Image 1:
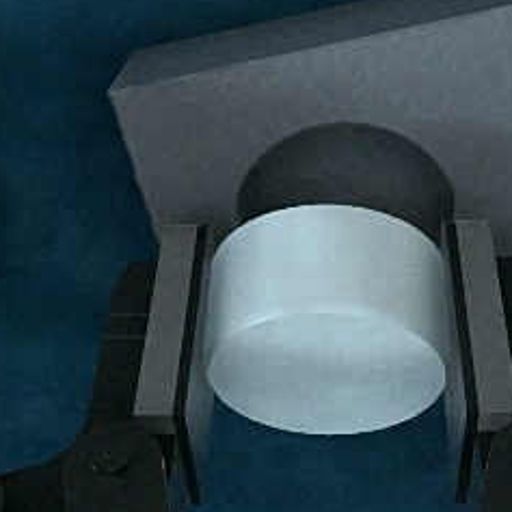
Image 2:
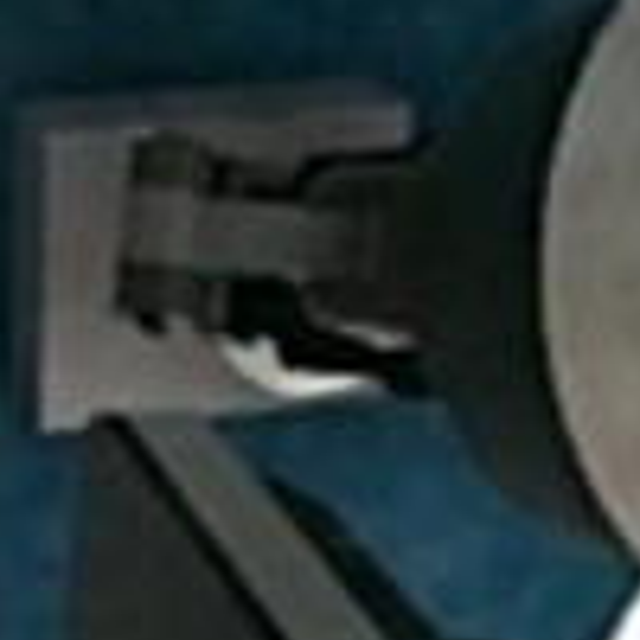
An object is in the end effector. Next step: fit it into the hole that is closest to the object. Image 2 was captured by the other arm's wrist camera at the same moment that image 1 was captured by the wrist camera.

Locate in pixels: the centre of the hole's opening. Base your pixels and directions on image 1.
(345, 229)

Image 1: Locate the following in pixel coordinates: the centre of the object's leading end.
(328, 279)

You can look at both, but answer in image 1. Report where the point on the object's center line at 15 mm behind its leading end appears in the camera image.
(326, 363)

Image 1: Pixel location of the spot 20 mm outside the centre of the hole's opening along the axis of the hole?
(344, 286)

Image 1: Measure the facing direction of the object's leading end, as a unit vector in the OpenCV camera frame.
[0.02, -0.80, 0.60]

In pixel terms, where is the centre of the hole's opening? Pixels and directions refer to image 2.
(252, 257)

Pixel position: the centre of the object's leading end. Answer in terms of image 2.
(297, 295)

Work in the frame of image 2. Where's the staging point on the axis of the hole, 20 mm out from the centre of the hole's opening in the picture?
(288, 291)

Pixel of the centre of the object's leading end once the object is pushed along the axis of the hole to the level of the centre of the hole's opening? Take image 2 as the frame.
(262, 262)

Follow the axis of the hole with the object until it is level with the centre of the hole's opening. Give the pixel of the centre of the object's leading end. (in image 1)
(331, 225)

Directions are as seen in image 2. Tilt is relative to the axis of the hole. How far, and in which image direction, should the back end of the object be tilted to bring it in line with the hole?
4° to the left

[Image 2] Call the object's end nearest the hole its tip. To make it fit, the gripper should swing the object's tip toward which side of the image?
Right

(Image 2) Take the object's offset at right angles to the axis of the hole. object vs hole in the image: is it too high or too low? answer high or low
low

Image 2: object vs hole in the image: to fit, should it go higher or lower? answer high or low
high

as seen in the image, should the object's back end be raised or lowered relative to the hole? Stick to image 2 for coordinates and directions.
it should be lowered.
